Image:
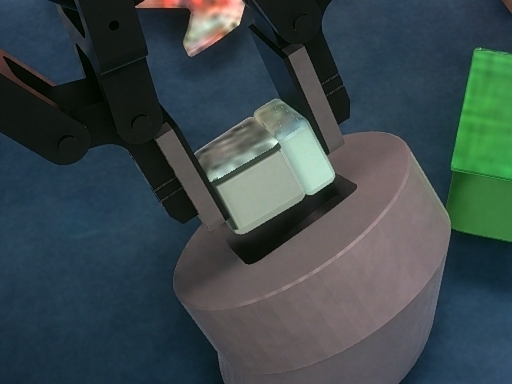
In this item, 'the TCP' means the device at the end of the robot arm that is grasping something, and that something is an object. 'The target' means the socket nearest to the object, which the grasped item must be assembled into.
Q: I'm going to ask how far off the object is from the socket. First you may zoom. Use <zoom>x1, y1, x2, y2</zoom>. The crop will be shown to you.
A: <zoom>170, 80, 410, 320</zoom>
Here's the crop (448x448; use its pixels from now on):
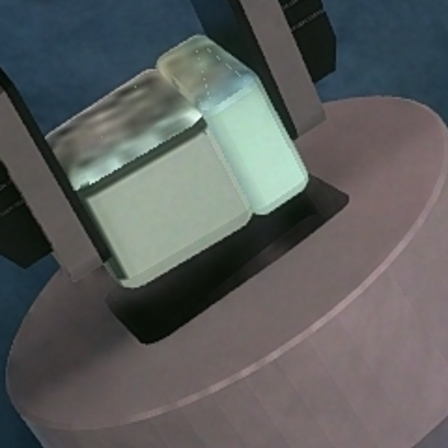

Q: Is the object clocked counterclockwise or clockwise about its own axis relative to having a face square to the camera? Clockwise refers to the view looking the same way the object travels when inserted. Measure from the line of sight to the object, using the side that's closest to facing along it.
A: Counterclockwise

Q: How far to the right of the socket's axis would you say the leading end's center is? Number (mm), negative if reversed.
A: 0.2

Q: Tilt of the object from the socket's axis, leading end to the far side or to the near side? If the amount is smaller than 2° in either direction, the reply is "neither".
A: Far side

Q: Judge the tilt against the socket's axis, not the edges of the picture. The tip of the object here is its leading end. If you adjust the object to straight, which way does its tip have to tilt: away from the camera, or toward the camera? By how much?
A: Toward the camera, 5 degrees

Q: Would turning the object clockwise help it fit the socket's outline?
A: No.

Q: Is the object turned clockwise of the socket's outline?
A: Yes.

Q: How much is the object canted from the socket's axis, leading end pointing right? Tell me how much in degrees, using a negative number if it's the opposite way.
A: -4

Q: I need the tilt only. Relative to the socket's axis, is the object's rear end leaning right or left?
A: Right

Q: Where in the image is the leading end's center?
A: (198, 215)

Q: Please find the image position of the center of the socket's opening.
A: (219, 250)

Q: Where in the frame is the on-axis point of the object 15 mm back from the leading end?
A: (154, 137)

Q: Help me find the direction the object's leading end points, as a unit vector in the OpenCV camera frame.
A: [0.44, 0.78, 0.45]

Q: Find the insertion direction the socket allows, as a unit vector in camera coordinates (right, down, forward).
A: [0.51, 0.77, 0.38]

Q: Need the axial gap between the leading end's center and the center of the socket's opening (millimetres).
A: 6.8 mm

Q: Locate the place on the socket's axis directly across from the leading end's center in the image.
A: (197, 216)

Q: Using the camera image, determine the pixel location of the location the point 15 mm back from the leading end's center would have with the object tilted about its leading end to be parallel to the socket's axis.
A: (147, 138)

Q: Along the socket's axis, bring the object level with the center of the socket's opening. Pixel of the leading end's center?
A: (220, 250)
